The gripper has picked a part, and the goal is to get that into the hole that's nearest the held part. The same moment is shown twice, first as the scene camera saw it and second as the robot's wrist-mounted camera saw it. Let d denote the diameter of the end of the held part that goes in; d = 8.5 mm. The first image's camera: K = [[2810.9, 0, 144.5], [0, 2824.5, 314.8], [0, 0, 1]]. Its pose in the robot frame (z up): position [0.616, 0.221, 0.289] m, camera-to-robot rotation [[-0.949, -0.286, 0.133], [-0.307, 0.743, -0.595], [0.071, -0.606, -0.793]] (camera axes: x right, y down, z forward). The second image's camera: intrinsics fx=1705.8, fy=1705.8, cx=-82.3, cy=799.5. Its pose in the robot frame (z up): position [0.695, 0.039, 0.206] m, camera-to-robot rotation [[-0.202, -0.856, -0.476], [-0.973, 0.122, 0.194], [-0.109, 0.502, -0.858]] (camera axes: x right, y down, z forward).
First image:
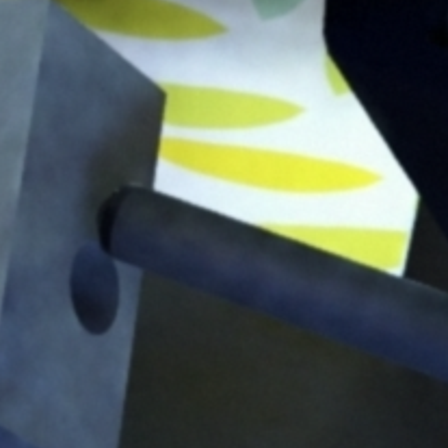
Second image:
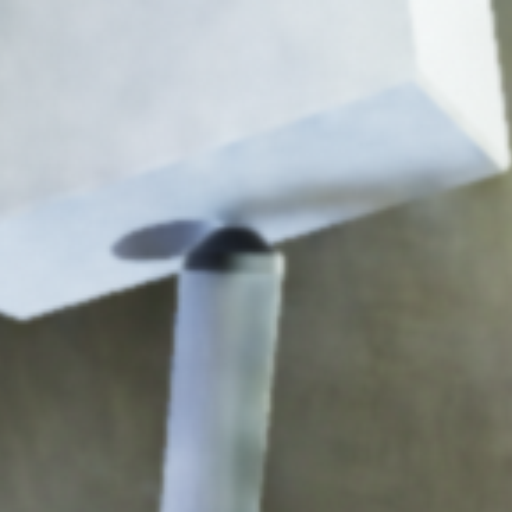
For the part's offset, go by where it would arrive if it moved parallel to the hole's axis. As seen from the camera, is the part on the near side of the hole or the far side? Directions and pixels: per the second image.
near
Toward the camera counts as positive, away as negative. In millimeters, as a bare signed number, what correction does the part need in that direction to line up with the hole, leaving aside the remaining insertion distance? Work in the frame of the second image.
-5.5
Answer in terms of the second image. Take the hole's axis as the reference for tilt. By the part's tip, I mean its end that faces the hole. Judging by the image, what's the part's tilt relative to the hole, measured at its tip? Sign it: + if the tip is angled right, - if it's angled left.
12°
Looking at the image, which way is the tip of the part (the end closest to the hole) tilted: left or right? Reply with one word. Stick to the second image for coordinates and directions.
right
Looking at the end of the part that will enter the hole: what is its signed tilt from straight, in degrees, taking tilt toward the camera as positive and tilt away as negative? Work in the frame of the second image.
19°
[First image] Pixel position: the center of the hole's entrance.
(95,287)
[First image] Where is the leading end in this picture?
(101,212)
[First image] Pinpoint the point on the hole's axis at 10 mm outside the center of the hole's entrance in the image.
(175,282)
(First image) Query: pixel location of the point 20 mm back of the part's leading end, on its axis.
(264,271)
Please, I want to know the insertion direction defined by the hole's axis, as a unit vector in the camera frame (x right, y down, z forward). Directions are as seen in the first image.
[-0.86, 0.06, 0.51]
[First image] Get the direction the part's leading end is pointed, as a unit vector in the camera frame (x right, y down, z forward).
[-0.86, -0.32, 0.40]
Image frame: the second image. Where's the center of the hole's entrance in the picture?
(168,241)
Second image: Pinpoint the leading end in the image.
(235,224)
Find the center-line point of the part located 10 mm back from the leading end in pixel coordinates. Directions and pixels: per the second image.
(224,347)
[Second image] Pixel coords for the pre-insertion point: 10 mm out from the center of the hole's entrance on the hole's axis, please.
(182,353)
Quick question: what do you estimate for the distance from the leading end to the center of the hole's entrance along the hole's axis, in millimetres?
1.4
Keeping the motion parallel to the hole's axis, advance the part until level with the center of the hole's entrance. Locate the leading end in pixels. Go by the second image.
(233,207)
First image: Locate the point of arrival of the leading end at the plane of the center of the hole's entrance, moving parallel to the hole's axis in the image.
(89,213)
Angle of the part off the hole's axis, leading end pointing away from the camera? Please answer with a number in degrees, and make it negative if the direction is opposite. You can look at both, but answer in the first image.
-5
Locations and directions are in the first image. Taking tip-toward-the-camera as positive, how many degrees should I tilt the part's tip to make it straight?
-5 degrees
